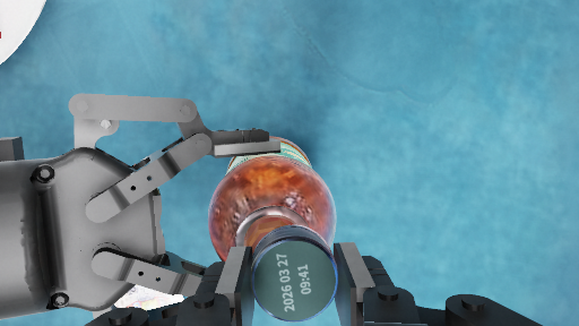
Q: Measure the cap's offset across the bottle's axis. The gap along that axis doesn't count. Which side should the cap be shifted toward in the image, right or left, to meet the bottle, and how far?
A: Left, 6 mm

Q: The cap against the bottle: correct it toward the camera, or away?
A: away

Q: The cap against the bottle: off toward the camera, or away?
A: toward the camera
